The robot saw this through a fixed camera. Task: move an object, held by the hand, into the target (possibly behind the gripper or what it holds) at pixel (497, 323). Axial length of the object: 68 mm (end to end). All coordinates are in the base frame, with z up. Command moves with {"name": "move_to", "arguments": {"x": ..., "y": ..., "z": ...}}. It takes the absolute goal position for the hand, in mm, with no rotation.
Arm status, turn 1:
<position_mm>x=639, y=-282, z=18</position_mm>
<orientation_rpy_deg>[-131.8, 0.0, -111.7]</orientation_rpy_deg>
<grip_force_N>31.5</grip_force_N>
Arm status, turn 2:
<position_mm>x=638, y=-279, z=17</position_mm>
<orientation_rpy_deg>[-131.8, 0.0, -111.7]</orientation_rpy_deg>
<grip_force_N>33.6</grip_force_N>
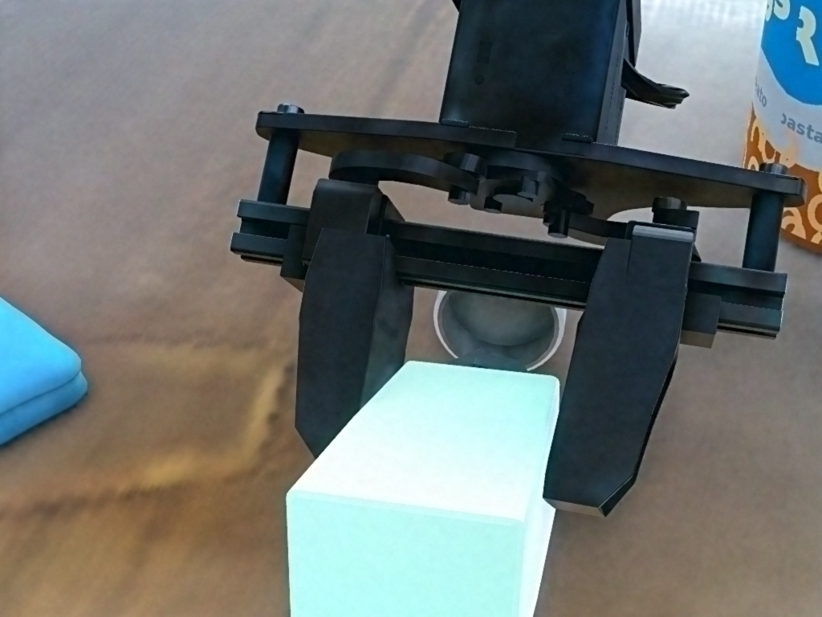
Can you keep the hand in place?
{"name": "move_to", "arguments": {"x": 638, "y": -279, "z": 17}}

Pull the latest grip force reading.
33.6 N
